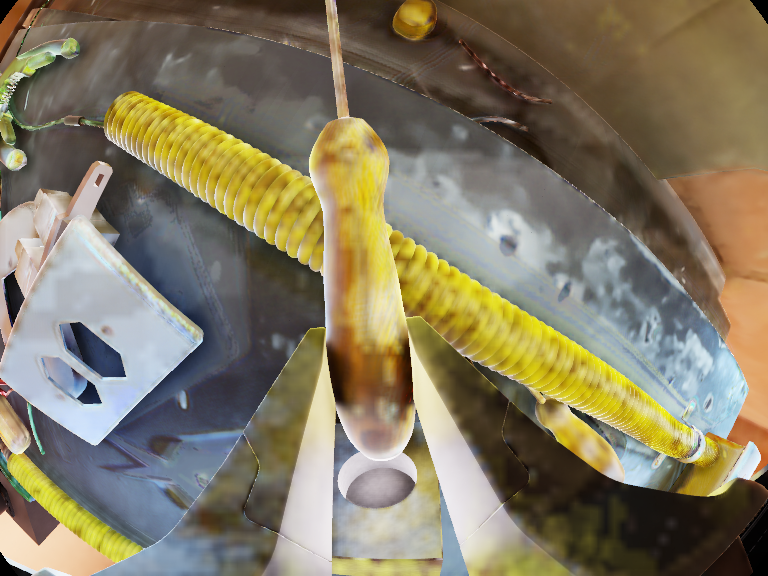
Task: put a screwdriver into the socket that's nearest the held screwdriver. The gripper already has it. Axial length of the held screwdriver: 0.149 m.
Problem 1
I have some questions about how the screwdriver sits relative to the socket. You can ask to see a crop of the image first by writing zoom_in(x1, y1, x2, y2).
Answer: zoom_in(70, 156, 490, 576)
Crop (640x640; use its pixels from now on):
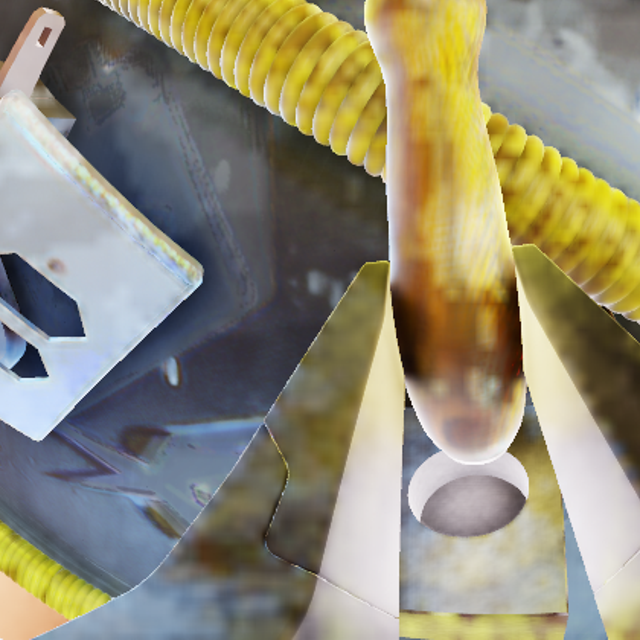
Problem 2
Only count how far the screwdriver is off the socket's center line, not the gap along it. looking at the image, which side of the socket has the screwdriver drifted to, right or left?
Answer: right
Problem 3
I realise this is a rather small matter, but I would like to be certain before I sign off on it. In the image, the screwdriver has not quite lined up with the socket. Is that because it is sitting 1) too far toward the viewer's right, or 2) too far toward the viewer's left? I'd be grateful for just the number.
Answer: 1
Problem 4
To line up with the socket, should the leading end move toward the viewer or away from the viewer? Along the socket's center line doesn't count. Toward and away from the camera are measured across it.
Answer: toward
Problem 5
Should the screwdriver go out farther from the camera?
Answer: No
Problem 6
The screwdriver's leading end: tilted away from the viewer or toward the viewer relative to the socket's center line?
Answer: toward
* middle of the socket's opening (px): [467, 488]
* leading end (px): [479, 444]
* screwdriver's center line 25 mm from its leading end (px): [463, 350]
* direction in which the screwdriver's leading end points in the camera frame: [0.11, 0.92, 0.37]
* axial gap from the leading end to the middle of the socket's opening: 1.8 mm
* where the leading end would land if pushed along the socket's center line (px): [480, 449]
